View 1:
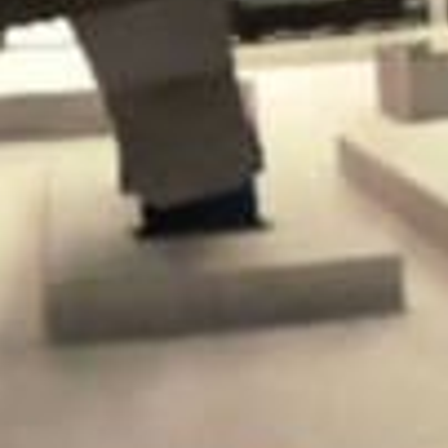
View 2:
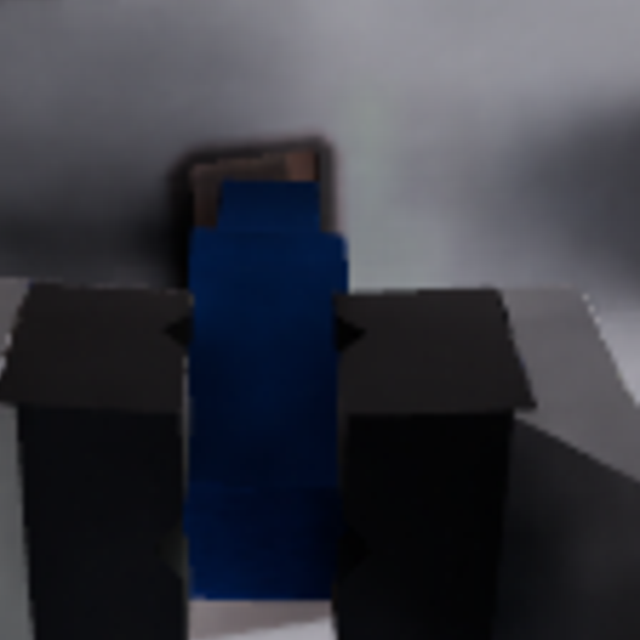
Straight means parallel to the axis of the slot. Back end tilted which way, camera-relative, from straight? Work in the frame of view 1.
Toward the camera.

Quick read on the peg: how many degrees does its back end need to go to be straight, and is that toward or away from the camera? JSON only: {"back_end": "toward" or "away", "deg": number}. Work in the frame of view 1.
{"back_end": "away", "deg": 11.1}

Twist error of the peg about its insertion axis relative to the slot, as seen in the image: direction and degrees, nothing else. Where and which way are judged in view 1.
clockwise 2.8°
